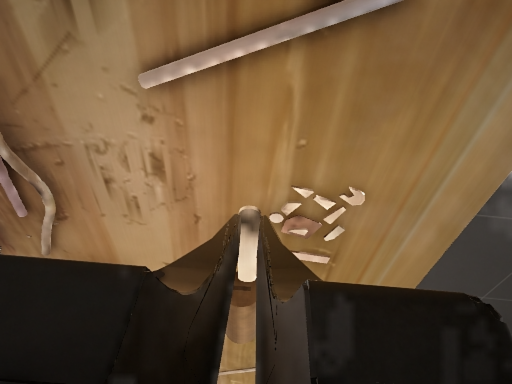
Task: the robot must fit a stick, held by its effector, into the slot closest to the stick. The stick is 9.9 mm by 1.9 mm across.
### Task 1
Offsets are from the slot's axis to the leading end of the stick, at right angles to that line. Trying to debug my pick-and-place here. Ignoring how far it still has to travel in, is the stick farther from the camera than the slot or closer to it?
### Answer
Closer
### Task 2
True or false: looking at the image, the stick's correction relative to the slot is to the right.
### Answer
False
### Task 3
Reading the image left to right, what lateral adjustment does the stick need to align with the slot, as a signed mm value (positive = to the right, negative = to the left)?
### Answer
-2.7 mm
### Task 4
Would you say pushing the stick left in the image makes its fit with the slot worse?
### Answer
No
